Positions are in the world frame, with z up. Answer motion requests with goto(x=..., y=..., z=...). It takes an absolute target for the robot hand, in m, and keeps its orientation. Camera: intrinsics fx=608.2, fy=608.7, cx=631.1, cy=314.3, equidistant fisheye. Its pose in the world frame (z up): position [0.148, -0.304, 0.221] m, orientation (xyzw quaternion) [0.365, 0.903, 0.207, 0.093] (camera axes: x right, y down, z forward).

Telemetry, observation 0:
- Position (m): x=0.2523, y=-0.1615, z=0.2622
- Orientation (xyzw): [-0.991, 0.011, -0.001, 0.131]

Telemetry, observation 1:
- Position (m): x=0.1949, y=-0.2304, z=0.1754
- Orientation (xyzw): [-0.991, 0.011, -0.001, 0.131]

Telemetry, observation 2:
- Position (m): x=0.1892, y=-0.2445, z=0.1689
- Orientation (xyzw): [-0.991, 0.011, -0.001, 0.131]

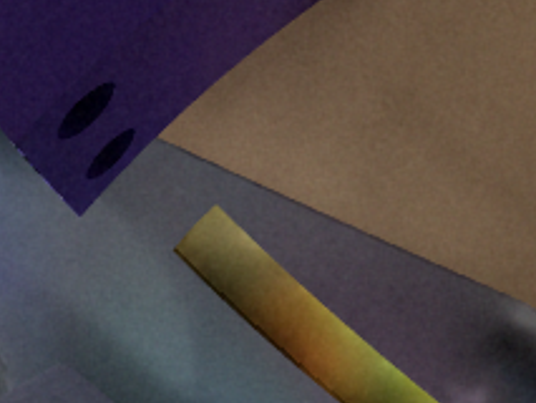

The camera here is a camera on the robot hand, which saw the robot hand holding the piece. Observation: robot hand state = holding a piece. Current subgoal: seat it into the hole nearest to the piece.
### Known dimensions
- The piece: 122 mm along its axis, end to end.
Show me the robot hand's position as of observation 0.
x=0.2523, y=-0.1615, z=0.2622
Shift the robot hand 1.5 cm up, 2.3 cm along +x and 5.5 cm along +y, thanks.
goto(x=0.2122, y=-0.1895, z=0.1839)
